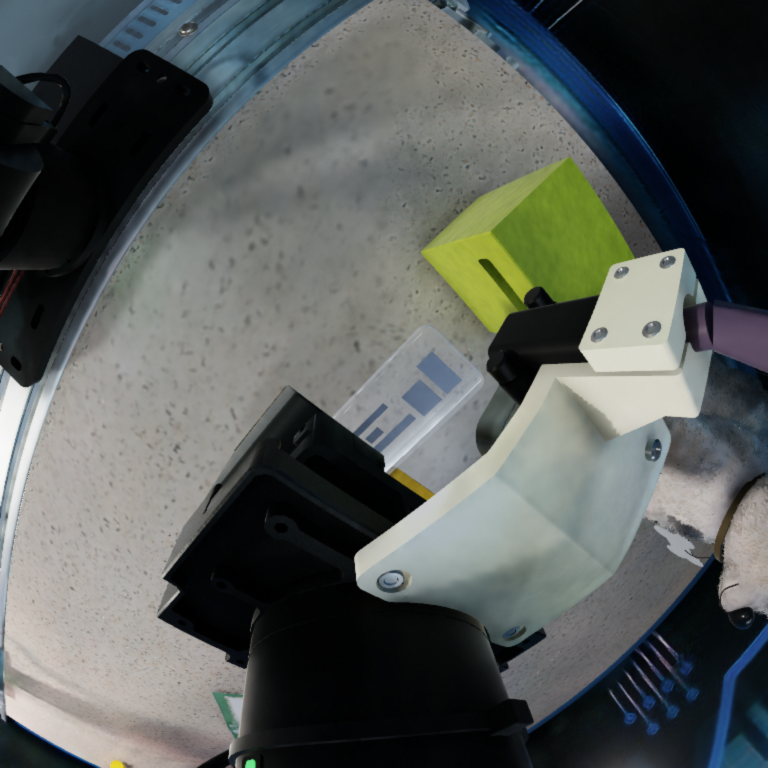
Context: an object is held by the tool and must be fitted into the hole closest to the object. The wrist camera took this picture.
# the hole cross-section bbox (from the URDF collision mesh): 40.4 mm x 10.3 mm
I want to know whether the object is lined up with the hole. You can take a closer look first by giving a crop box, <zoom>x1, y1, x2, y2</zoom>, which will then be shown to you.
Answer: <zoom>310, 200, 610, 500</zoom>
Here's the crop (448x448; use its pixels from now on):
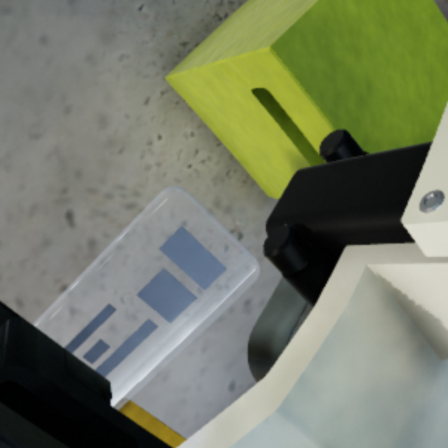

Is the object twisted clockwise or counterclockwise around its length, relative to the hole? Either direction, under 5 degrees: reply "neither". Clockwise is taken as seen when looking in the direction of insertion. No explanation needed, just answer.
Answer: neither

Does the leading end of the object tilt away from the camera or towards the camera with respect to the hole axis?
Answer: towards

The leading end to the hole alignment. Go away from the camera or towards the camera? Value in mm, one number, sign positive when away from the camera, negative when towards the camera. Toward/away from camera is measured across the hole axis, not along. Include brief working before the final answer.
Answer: Leading end at (222, 224), hole at (302, 144)
Gap along the axis ≈ 30.6 mm
Pushed straight in, it lands at (296, 148)
Its miss has a component of 7.0 px away from the camera
Scale that way ≈ 1.2 px/mm
Offset = 7.0 / 1.2 = 5.8 mm
Answer: -5.8

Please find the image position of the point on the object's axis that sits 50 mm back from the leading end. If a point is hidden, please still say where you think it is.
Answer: (98, 348)

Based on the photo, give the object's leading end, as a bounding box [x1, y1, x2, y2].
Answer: [177, 180, 265, 267]

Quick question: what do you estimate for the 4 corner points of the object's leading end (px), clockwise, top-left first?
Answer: (177, 180), (257, 259), (265, 267), (182, 186)

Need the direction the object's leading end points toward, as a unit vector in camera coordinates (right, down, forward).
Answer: [0.68, -0.70, -0.23]

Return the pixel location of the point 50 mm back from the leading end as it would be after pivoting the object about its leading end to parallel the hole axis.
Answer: (93, 355)
